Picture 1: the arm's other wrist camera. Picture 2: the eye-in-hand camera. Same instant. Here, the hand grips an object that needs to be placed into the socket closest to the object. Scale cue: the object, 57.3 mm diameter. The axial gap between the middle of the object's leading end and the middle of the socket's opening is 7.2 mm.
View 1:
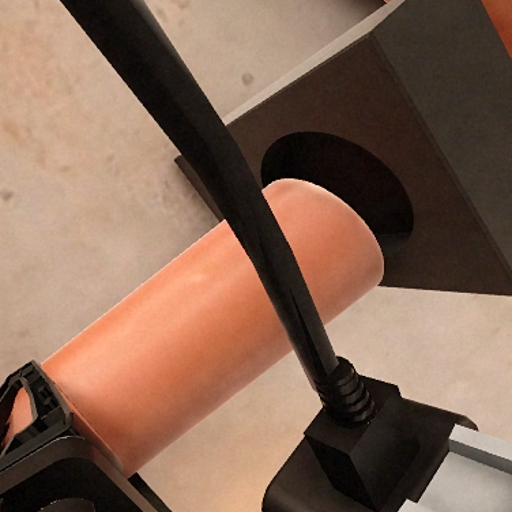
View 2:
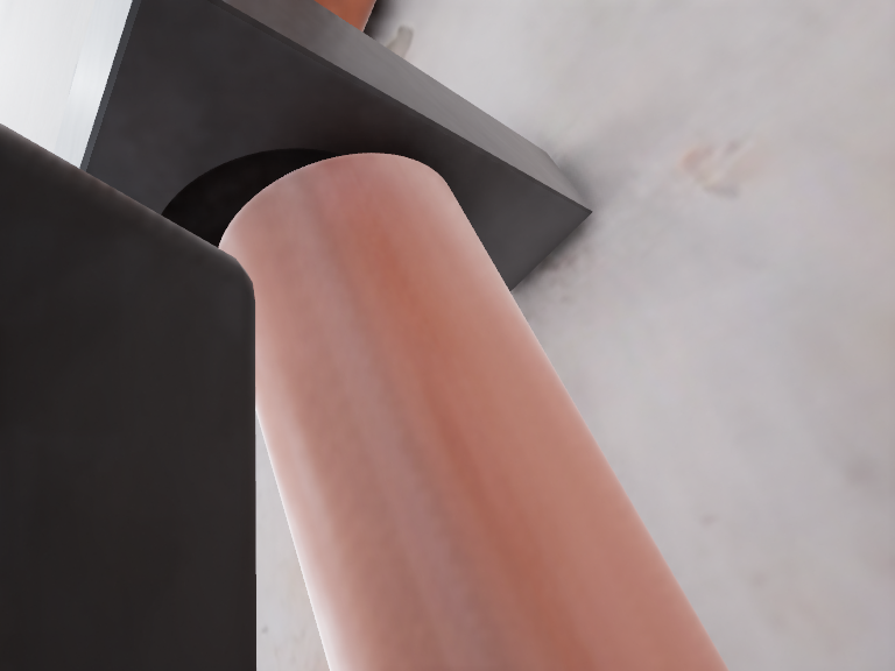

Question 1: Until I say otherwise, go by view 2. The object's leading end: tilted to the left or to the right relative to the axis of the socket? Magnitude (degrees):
Left, 1.3°
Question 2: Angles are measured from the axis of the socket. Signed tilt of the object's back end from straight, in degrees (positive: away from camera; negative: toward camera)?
+4.8°
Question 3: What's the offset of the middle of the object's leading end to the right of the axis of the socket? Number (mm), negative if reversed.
12.5
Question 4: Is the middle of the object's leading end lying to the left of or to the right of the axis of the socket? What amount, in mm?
Right, 12.5 mm
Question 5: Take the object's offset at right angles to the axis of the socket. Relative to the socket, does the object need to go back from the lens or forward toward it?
Back from the lens, 4.2 mm.
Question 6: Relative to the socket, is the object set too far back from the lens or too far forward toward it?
Too far forward toward the lens, 4.2 mm.
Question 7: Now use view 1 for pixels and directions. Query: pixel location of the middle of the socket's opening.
x=325, y=200
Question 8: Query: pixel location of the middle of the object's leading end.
x=316, y=236
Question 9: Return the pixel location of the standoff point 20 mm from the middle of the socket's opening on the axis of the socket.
x=288, y=233
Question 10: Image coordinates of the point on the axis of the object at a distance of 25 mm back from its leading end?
x=268, y=274
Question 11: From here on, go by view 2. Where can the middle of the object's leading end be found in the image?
x=345, y=250
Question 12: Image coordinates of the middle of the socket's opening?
x=291, y=256
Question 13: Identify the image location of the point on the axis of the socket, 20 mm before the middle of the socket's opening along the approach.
x=312, y=318
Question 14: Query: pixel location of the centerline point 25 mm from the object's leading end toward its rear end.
x=382, y=335
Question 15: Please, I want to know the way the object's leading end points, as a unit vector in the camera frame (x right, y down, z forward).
[-0.40, -0.82, 0.41]
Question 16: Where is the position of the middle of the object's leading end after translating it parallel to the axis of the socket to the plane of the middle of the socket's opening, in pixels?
x=336, y=229
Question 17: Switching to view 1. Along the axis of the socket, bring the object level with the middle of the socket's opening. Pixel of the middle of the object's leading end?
x=328, y=224
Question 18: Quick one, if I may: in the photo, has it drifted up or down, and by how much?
Down, 7.8 mm
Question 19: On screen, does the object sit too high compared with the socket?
No
